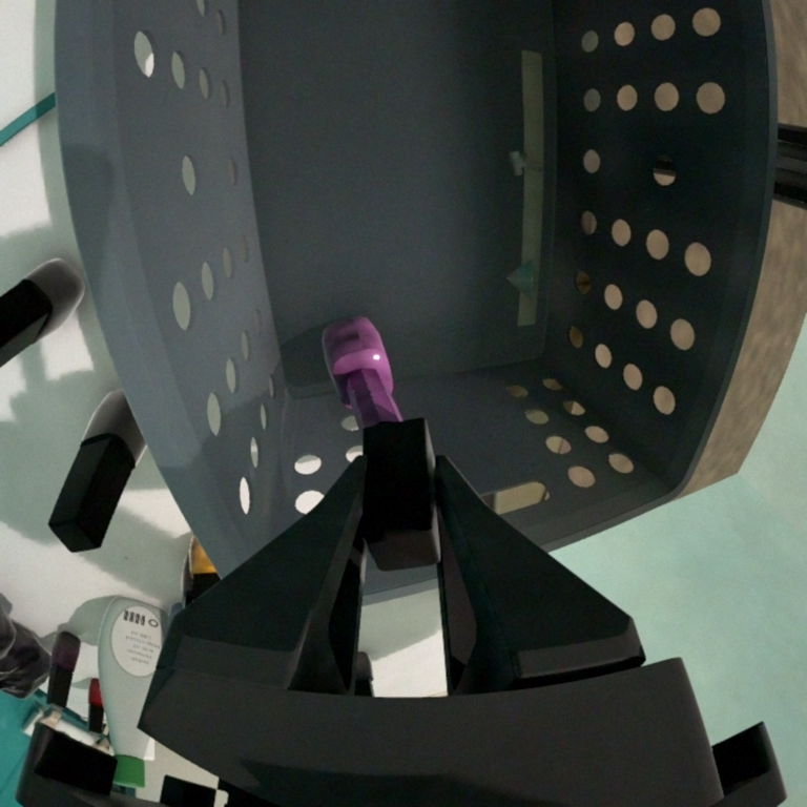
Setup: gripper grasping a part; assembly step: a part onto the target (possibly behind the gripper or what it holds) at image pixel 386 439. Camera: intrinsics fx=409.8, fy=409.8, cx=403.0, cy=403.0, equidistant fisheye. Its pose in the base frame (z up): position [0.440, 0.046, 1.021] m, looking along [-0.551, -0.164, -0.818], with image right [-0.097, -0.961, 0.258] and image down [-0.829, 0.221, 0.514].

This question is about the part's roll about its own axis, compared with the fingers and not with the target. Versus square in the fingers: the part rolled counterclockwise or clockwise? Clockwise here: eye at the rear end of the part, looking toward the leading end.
Counterclockwise
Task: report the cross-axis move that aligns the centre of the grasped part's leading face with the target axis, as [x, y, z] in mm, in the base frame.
[0.0, 3.1, 0.0]
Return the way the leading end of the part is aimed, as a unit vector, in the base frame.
[0.01, -0.24, -0.97]
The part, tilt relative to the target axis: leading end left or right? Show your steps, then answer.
Leading end at [399, 447]
30 mm back along its center line: [401, 521]
If it were straight, that would be at [429, 516]
The difference has a component of 27.3 px left
At about 3.89 px/mm, that's 27.3 / 3.89 = 7.0 mm
Its rear end leans asin(7.0 / 30) = 13° that way, so its leading end points right
So: Right
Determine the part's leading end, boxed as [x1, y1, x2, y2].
[361, 416, 435, 473]
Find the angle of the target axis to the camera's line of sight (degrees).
39
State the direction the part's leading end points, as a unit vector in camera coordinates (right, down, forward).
[-0.02, -0.56, 0.83]
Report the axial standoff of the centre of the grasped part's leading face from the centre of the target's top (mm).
5.1
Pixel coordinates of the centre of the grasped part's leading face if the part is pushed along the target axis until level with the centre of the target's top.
[395, 437]
